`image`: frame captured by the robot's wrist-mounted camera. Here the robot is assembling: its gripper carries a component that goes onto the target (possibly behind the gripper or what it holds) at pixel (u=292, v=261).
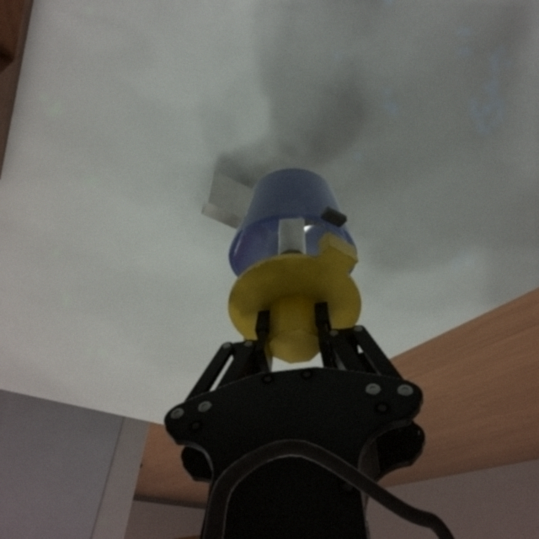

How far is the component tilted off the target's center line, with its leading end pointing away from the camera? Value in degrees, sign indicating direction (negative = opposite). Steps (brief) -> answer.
If it were straight, the component would be seen about 54° from end-on
It's seen about 42° from end-on
Its back end leans 54 - 42 = 12° closer to the camera, so its leading end points farther from the camera
=> +12
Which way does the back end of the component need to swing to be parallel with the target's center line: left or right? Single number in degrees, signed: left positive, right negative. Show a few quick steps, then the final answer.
Leading end at (293, 295)
30 mm back along its center line: (295, 337)
If it were straight, that would be at (294, 344)
The difference has a component of 1.0 px right
At about 2.05 px/mm, that's 1.0 / 2.05 = 0.5 mm
Its back end leans asin(0.5 / 30) = 1° that way, so its leading end points left
=> +1
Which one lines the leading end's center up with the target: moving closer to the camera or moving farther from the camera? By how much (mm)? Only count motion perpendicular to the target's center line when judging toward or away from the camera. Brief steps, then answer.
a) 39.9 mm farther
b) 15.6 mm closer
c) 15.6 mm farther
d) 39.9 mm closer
Leading end at (293, 295), target at (292, 261)
Gap along the axis ≈ 10.6 mm
Pushed straight on, it lands at (293, 279)
Its miss has a component of 18.1 px farther from the camera
Scale that way ≈ 1.16 px/mm
Offset = 18.1 / 1.16 = 15.6 mm
=> b
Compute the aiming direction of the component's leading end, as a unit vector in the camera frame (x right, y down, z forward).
[0.03, -0.62, 0.78]
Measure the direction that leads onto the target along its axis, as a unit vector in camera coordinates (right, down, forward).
[0.03, -0.77, 0.64]
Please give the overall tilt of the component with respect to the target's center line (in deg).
12
